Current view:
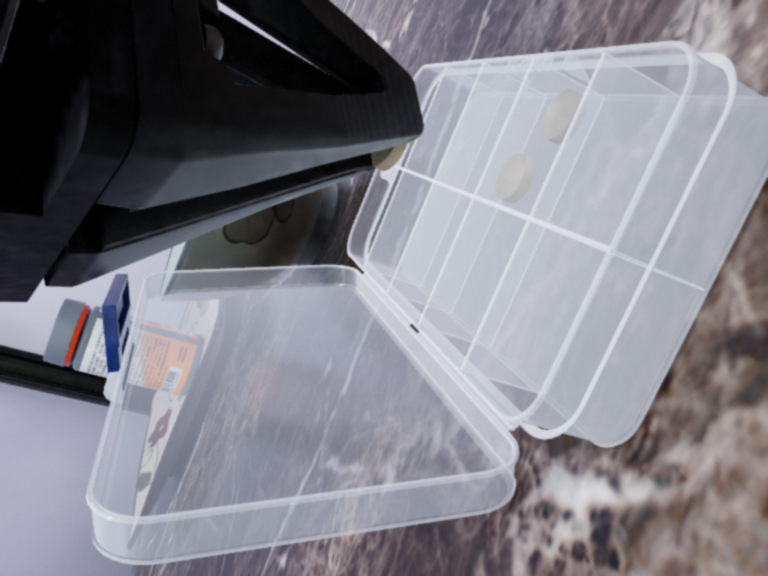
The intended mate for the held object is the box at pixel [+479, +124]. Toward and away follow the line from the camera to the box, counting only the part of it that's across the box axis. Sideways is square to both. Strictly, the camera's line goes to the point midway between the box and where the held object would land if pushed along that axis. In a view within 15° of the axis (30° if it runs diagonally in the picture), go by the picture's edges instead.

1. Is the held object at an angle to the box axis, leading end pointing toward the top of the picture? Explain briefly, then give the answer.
Leading end at (398, 151)
10 mm back along its center line: (364, 130)
If it were straight, that would be at (360, 135)
The difference has a component of 5.5 px toward the top of the picture
At about 4.4 px/mm, that's 5.5 / 4.4 = 1.2 mm
Its back end leans asin(1.2 / 10) = 7° that way, so its leading end points toward the bottom of the picture
Answer: No
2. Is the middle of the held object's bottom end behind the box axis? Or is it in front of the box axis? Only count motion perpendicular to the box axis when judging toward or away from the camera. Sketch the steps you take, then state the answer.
Leading end at (398, 151), box at (479, 124)
Gap along the axis ≈ 12.2 mm
Pushed straight in, it lands at (442, 170)
Its miss has a component of 14.7 px away from the viewer
Scale that way ≈ 1.61 px/mm
Offset = 14.7 / 1.61 = 9.1 mm
Answer: Behind
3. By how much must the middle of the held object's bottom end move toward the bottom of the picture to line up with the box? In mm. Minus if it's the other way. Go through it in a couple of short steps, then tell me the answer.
Leading end at (398, 151), box at (479, 124)
Gap along the axis ≈ 12.2 mm
Pushed straight in, it lands at (442, 170)
Its miss has a component of 56.6 px toward the bottom of the picture
Scale that way ≈ 4.35 px/mm
Offset = 56.6 / 4.35 = 13.0 mm
Answer: -13.0
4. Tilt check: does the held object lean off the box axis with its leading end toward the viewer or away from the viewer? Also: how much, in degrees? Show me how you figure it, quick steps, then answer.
Leading end at (398, 151)
10 mm back along its center line: (364, 130)
If it were straight, that would be at (360, 135)
The difference has a component of 1.3 px toward the viewer
At about 1.09 px/mm, that's 1.3 / 1.09 = 1.2 mm
Its back end leans asin(1.2 / 10) = 7° that way, so its leading end points away from the viewer
Answer: Away, 7°
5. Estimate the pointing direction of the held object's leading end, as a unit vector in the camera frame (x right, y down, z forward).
[0.79, 0.37, 0.49]
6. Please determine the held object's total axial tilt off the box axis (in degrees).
10°
